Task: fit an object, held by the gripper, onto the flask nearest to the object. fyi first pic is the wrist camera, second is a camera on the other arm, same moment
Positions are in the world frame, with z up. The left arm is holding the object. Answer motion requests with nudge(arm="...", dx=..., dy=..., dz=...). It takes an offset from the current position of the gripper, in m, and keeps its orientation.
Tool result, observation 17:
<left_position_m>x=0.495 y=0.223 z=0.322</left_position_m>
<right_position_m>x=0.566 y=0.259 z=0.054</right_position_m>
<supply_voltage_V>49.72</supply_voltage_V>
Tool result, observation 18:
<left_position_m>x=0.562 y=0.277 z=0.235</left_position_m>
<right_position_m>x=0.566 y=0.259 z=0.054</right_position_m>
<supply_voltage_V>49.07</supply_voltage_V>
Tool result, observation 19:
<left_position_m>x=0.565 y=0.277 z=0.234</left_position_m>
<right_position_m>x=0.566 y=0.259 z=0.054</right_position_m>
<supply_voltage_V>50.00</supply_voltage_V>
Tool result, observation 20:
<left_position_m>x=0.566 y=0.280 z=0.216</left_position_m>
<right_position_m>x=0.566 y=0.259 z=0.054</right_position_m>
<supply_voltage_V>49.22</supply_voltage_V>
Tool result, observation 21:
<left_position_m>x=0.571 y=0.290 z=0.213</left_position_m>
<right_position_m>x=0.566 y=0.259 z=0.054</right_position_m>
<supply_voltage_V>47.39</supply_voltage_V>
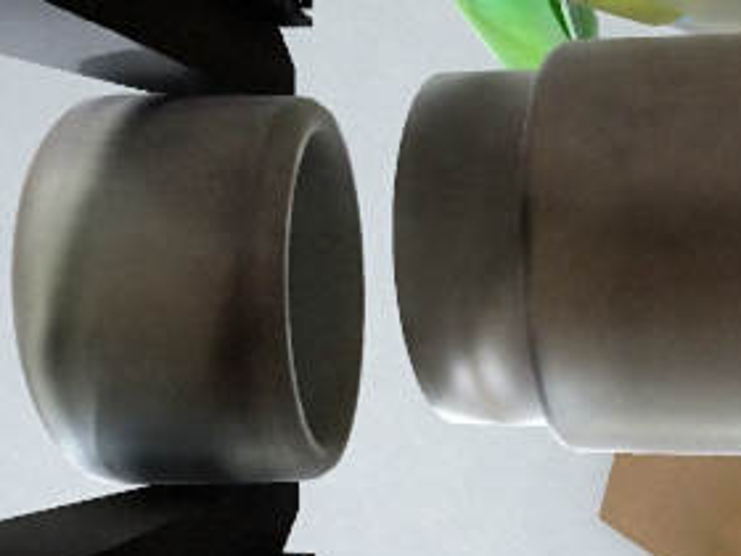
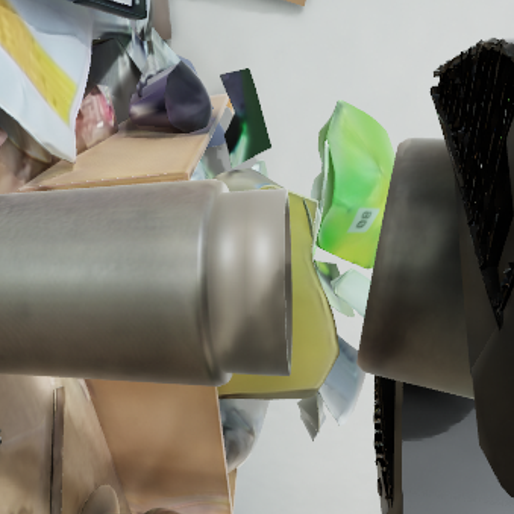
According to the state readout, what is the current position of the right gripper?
x=0.566 y=0.259 z=0.054
